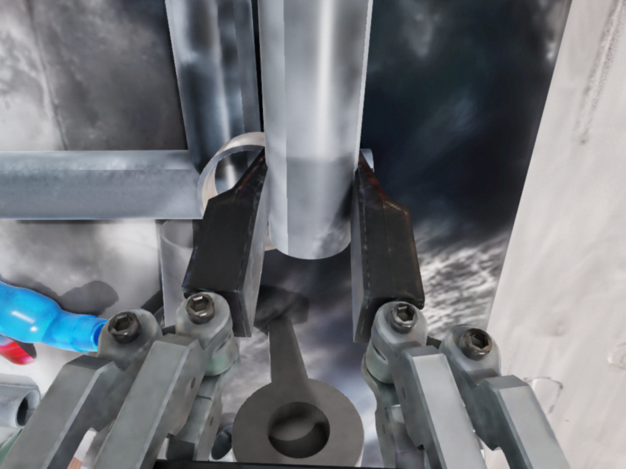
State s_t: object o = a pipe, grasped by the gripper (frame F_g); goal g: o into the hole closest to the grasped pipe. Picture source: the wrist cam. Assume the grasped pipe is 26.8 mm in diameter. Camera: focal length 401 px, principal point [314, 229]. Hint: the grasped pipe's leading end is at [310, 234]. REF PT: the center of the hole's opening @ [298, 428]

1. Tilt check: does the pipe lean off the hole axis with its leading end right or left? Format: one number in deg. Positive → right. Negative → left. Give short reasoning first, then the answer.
Leading end at [310, 234]
50 mm back along its center line: [313, 75]
If it were straight, that would be at [319, 71]
The difference has a component of 5.5 px left
At about 3.77 px/mm, that's 5.5 / 3.77 = 1.5 mm
Its back end leans asin(1.5 / 50) = 2° that way, so its leading end points right
Final answer: 2

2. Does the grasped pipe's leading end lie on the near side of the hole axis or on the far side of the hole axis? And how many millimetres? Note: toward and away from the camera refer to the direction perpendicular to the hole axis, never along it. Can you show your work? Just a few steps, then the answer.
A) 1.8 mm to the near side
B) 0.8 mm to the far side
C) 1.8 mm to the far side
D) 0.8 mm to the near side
Leading end at [310, 234], hole at [298, 428]
Gap along the axis ≈ 98.1 mm
Pushed straight in, it lands at [299, 431]
Its miss has a component of 3.7 px to the near side
Scale that way ≈ 2.04 px/mm
Offset = 3.7 / 2.04 = 1.8 mm
Final answer: A

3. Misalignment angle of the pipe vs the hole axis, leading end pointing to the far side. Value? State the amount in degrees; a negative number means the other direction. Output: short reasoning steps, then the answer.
If it were straight, the pipe would be seen about 62° from end-on
It's seen about 55° from end-on
Its back end leans 62 - 55 = 7° to the near side, so its leading end points to the far side
Final answer: 7
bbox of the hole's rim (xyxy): [266, 401, 329, 458]
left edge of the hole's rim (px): [267, 426]
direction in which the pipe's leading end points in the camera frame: [-0.02, 0.83, 0.56]
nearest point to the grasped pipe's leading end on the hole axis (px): [309, 231]
